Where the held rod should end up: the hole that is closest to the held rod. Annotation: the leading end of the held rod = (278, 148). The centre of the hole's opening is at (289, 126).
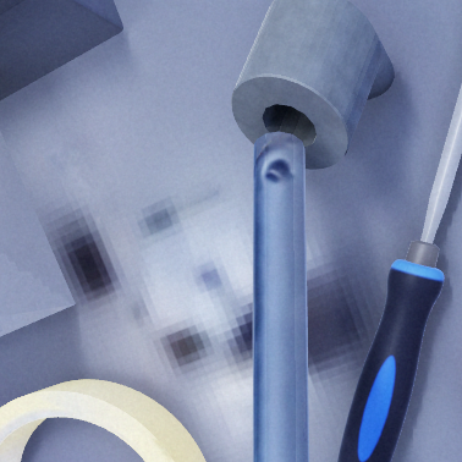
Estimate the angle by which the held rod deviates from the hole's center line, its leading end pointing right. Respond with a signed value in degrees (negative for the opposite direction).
-19.4
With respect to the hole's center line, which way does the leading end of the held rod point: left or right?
left
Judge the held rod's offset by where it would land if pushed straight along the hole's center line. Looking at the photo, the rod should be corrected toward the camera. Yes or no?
Yes
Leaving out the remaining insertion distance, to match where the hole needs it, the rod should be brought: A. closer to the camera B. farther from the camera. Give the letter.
A
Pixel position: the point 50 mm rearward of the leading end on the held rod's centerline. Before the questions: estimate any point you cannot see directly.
(280, 320)
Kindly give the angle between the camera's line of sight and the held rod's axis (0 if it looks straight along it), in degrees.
54.0 degrees
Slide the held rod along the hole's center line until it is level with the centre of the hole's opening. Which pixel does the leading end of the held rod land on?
(287, 127)
